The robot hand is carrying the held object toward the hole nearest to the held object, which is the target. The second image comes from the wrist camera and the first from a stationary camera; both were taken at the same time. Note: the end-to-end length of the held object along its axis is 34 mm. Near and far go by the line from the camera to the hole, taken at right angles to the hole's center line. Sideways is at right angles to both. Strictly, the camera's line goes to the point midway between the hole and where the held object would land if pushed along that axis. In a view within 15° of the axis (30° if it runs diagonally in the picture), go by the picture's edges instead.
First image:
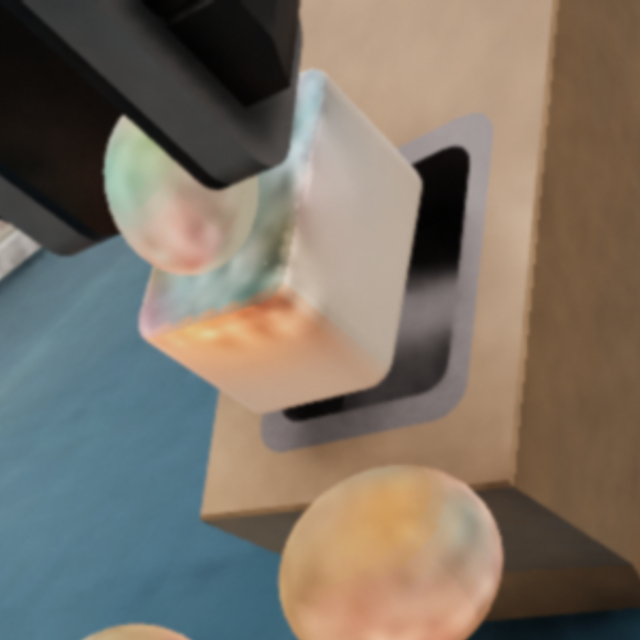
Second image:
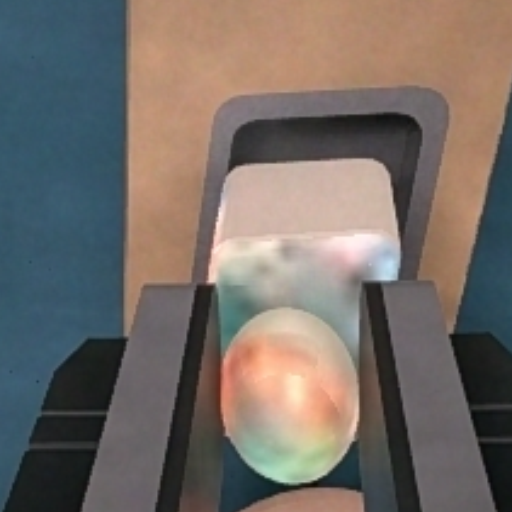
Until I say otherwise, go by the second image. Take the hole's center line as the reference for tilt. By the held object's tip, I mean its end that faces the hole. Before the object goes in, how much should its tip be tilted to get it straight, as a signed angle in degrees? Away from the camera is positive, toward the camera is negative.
-4.4°

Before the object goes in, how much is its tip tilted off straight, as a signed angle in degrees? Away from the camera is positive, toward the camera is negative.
+4.4°

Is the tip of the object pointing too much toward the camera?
No

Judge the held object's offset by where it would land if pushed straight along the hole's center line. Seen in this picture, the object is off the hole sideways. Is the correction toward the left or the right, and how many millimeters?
Toward the right, 2.2 mm

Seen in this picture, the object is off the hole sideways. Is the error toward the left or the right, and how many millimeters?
Toward the left, 2.2 mm

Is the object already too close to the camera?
No
